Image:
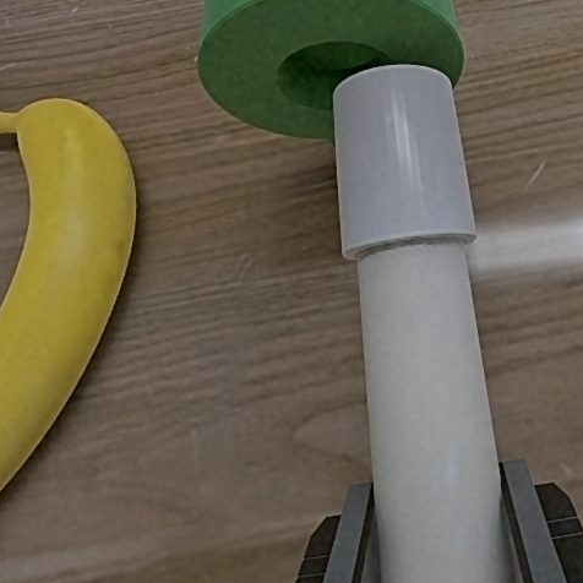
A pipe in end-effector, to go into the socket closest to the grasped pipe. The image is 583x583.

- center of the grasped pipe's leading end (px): [392, 92]
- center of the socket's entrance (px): [338, 79]
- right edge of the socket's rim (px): [397, 74]
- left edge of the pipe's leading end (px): [333, 98]
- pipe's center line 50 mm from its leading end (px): [413, 274]
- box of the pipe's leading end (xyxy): [332, 63, 451, 116]
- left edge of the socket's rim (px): [277, 84]
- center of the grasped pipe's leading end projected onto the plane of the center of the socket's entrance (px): [390, 73]

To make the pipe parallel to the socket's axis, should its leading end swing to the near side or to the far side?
far side

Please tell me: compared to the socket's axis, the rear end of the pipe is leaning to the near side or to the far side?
far side
